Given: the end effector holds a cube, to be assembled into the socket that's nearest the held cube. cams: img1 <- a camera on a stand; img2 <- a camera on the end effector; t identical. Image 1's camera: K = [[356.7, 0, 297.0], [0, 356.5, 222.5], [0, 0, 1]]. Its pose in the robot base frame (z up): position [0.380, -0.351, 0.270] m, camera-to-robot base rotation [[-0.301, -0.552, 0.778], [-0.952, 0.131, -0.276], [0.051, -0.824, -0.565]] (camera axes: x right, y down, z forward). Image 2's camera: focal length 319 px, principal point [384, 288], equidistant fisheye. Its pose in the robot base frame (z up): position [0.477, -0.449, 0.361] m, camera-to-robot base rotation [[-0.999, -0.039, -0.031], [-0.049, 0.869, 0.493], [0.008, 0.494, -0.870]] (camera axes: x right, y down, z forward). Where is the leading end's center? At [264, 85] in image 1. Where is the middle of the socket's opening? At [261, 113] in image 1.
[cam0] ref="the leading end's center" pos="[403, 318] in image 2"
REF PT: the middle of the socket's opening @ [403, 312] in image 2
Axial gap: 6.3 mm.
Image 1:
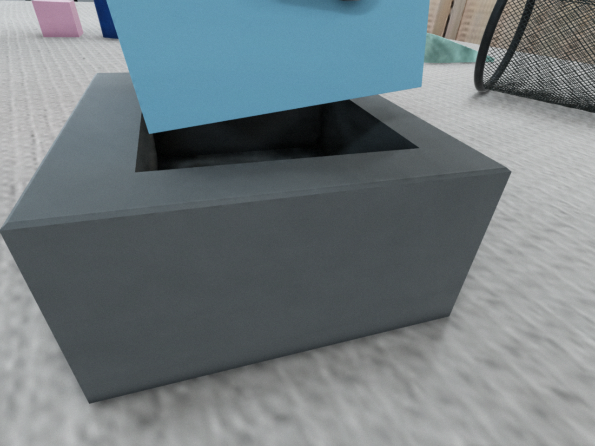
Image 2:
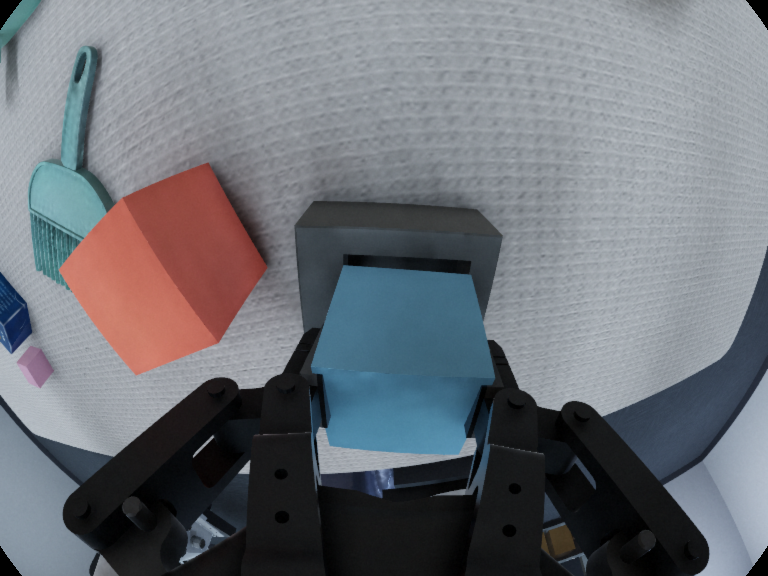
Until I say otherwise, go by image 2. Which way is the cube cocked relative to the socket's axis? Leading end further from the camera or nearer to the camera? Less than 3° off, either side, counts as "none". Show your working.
If it were straight, the cube would be seen about 35° from end-on
It's seen about 42° from end-on
Its back end leans 42 - 35 = 7° further from the camera, so its leading end points nearer to the camera
Answer: nearer
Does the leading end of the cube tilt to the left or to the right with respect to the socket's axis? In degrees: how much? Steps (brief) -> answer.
Leading end at [403, 318]
50 mm back along its center line: [397, 420]
If it were straight, that would be at [412, 411]
The difference has a component of 15.8 px to the left
At about 3.18 px/mm, that's 15.8 / 3.18 = 5.0 mm
Its back end leans asin(5.0 / 50) = 6° that way, so its leading end points to the right
Answer: 6° right
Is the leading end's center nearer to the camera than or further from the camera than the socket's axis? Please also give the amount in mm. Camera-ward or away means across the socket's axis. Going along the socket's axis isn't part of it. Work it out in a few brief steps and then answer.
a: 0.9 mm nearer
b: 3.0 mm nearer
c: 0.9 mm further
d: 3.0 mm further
Image 2: leading end at [403, 318], socket at [403, 312]
Image 1: leading end at [264, 85], socket at [261, 113]
Let g be the gap along the axis, d the offset away from image 2's camera, and s the offset to the right in image 2
s ≈ -0.3 mm
In image 2 it looks 2.8 mm out along the axis: 0.56 g + 0.83 d = 2.8
In image 1 it looks 6.2 mm out along the axis: 0.95 g - 0.11 d - 0.28 s = 6.2
Solving: g = 6.3 mm, d = -0.9 mm
Answer: a
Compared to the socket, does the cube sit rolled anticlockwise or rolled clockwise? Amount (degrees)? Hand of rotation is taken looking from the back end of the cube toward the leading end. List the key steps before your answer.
Across its leading end, its midline runs from [346, 314] to [460, 322]
Matched to the socket, that would run from [345, 313] to [460, 323]
So it's rolled about 1° anticlockwise
Answer: 1° anticlockwise
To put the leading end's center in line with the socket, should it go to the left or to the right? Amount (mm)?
0.3 mm right
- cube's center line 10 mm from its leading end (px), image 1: [257, 36]
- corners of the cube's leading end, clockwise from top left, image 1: [153, 83], [324, 59], [423, 86], [148, 134]
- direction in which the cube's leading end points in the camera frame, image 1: [0.09, 0.84, 0.53]
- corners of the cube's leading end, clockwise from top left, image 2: [343, 265], [471, 273], [450, 360], [348, 353]
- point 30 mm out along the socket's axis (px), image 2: [408, 356]
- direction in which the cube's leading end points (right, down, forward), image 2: [0.08, -0.59, 0.81]
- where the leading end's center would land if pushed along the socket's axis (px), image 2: [402, 310]
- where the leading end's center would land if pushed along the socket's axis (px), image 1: [264, 112]
